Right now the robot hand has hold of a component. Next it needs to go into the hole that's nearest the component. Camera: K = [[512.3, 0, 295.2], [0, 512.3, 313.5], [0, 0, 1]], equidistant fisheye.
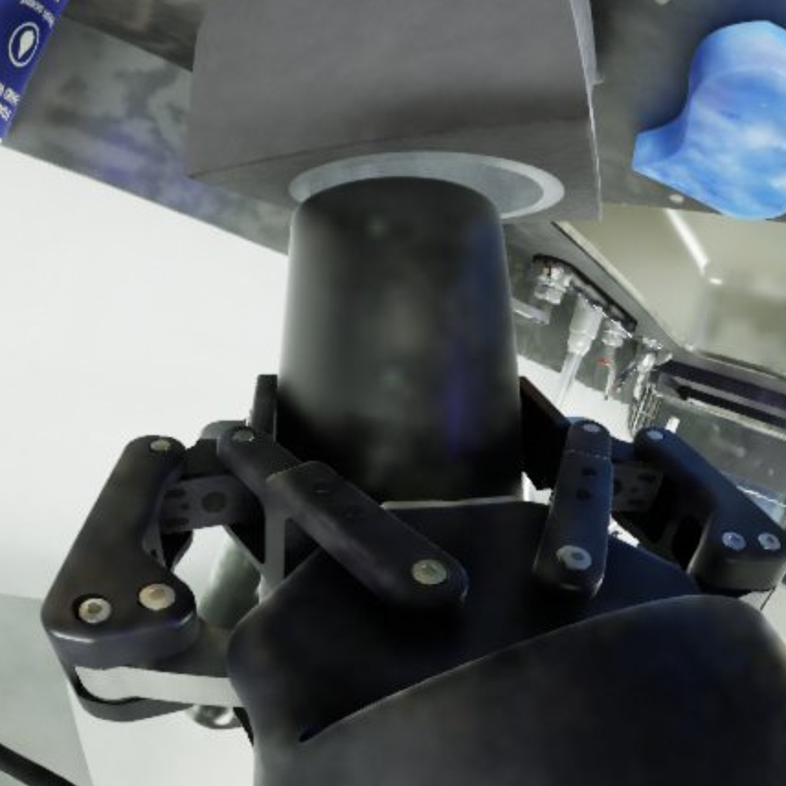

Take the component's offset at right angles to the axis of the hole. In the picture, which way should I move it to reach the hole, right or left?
right
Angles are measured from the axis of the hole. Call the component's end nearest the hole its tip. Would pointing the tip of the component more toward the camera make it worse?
No
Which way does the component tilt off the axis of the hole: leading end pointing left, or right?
left
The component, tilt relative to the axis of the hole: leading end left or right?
left
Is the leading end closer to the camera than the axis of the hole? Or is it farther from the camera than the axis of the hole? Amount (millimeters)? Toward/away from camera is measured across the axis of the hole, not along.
Can't tell exactly from this view: probably between 2 mm farther and 13 mm farther. A closer look or another angle would help.
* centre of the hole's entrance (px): (426, 196)
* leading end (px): (396, 216)
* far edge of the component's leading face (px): (398, 246)
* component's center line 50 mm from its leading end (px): (398, 368)
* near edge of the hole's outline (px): (430, 159)
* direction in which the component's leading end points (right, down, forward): [0.03, -0.99, 0.17]
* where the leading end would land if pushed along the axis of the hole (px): (396, 201)
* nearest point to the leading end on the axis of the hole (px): (426, 212)
